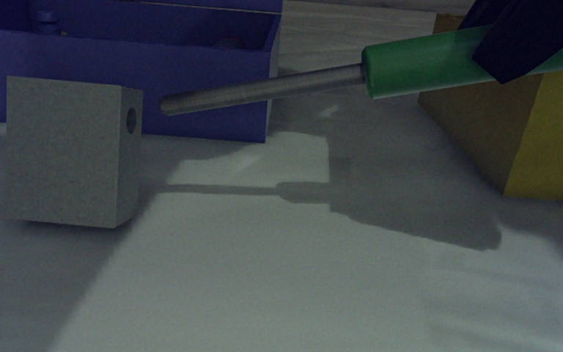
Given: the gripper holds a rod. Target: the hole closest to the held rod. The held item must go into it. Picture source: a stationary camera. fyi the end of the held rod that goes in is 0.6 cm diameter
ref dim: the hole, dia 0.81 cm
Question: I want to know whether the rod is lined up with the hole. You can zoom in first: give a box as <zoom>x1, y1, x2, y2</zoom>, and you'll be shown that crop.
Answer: <zoom>100, 10, 280, 190</zoom>
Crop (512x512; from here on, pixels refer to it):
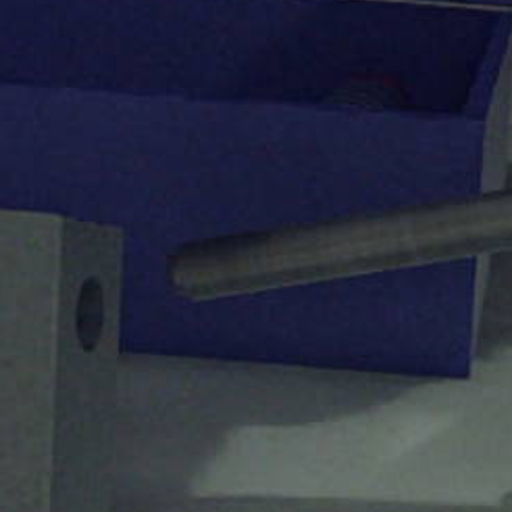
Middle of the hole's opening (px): [90, 314]
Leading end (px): [172, 274]
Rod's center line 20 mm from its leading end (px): [357, 244]
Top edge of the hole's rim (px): [92, 275]
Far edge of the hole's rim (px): [104, 315]
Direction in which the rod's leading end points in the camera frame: [-0.98, 0.14, 0.12]
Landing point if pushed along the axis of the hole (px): [84, 266]
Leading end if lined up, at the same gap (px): [176, 322]
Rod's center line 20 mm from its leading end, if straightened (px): [362, 291]
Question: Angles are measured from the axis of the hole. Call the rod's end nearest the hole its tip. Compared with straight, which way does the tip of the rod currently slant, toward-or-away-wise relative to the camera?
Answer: Away from the camera
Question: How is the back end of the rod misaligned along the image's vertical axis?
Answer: Tilted up
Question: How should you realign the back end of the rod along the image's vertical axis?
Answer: Tilt it down
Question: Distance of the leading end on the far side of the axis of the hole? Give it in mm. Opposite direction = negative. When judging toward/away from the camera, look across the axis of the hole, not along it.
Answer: -2
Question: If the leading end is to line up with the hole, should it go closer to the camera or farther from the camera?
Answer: Farther
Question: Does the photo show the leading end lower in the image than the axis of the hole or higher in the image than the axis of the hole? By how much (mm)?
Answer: 5 mm higher
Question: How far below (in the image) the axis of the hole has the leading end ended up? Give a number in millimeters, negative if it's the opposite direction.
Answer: -5
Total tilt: 14°
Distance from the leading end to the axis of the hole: 5 mm
